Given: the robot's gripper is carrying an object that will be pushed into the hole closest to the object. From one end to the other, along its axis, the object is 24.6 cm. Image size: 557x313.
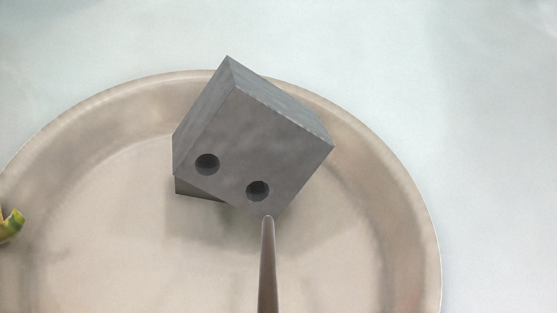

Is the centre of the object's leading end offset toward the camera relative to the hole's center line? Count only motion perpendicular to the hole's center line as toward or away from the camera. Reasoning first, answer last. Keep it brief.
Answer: Leading end at (268, 219), hole at (257, 191)
Gap along the axis ≈ 22.3 mm
Pushed straight in, it lands at (259, 187)
Its miss has a component of 3.2 px toward the camera
Scale that way ≈ 2.18 px/mm
Offset = 3.2 / 2.18 = 1.5 mm
Answer: yes
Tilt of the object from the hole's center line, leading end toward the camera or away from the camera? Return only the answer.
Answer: away
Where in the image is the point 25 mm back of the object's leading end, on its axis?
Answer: (268, 250)
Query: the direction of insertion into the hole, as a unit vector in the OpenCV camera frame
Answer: [-0.17, -0.46, 0.87]
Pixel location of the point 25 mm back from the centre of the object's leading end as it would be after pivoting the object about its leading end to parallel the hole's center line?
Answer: (280, 262)
